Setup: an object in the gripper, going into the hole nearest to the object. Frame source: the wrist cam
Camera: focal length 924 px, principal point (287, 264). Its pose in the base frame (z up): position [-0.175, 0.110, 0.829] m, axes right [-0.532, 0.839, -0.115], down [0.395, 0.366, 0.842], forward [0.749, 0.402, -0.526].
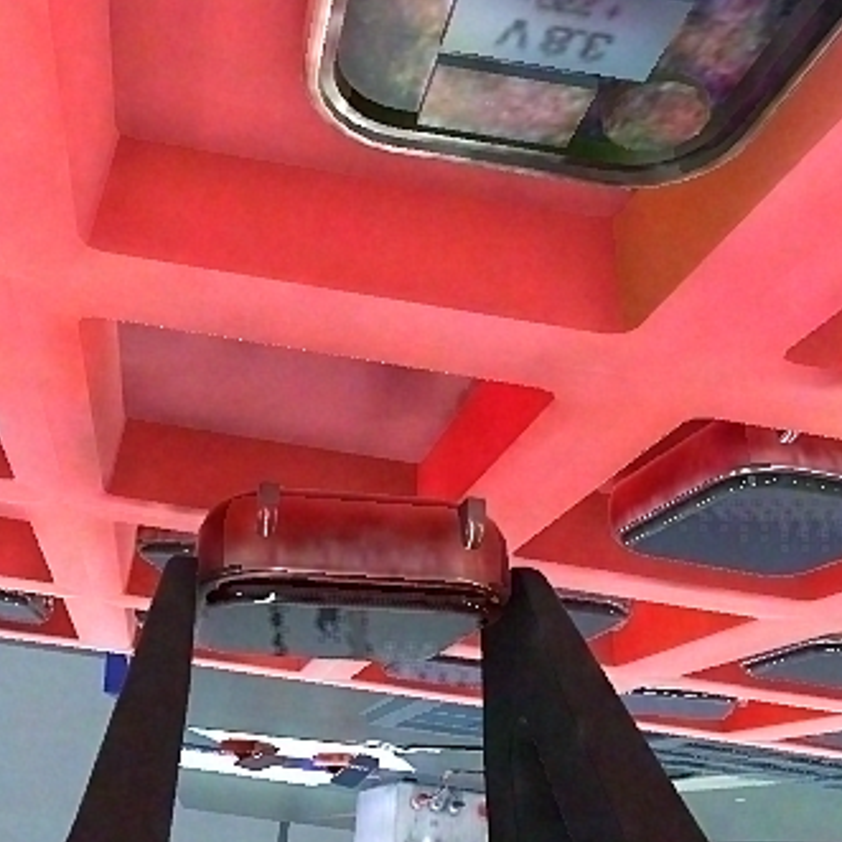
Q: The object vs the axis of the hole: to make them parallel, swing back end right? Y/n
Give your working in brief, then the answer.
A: Leading end at (333, 530)
10 mm back along its center line: (332, 610)
If it were straight, that would be at (325, 610)
The difference has a component of 7.0 px right
At about 8.04 px/mm, that's 7.0 / 8.04 = 0.9 mm
Its back end leans asin(0.9 / 10) = 5° that way, so its leading end points left
Final answer: no
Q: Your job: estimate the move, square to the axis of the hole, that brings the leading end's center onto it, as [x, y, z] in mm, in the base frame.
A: [8.6, -3.5, 0.0]
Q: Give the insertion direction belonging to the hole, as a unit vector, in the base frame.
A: [0.00, 0.00, -1.00]
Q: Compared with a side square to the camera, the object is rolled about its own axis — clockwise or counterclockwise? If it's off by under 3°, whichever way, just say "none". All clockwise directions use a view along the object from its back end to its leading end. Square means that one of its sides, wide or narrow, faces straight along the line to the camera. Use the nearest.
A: clockwise
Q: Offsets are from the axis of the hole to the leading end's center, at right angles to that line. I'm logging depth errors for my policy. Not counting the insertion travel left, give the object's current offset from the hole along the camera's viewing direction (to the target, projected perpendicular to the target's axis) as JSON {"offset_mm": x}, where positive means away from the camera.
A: {"offset_mm": -5.5}
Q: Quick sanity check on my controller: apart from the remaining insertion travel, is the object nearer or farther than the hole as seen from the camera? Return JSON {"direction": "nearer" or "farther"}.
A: {"direction": "nearer"}
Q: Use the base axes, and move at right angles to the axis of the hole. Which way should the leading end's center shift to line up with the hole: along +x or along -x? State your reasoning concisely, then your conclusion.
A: Move right ≈ -7.5 mm, along [-0.52, 0.85, 0.00]
Move farther from the camera ≈ 5.5 mm, along [0.85, 0.52, 0.00]
x: -7.5 × -0.52 + 5.5 × 0.85 = 8.6 mm
Final answer: +x
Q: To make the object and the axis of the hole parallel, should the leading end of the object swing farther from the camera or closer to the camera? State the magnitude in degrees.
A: closer, 1°
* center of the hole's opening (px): (285, 455)
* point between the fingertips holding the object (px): (346, 581)
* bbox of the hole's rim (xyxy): [73, 315, 564, 545]
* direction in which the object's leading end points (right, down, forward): [0.03, -0.84, 0.54]
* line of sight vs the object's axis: 73°
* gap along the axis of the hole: 11.4 mm
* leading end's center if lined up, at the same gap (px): (275, 535)
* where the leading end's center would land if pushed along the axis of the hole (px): (340, 447)
